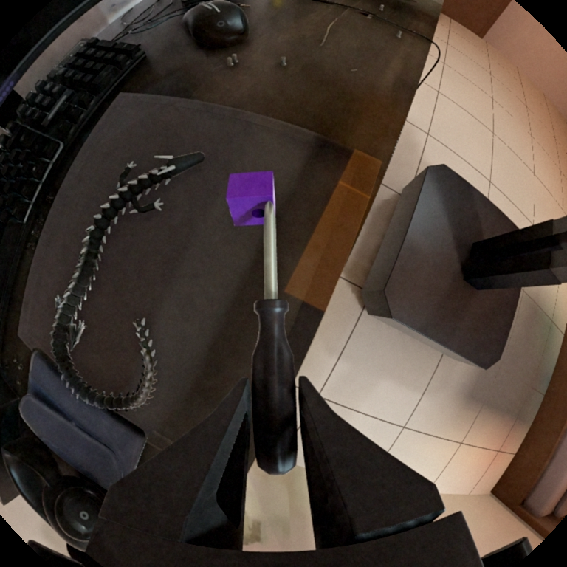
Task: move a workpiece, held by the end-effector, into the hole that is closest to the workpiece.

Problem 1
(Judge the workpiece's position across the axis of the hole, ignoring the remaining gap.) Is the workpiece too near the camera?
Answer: Yes
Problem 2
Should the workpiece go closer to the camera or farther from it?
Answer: Farther
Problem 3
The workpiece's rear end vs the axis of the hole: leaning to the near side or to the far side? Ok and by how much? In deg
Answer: far side, 9 degrees
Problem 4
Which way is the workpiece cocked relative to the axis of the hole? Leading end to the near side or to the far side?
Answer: near side
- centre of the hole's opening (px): (258, 213)
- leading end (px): (269, 201)
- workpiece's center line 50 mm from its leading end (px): (271, 297)
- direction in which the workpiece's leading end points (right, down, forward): [-0.03, -0.97, 0.26]
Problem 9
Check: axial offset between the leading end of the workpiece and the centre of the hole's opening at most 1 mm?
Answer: yes
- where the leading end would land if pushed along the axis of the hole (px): (269, 200)
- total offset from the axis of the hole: 12 mm
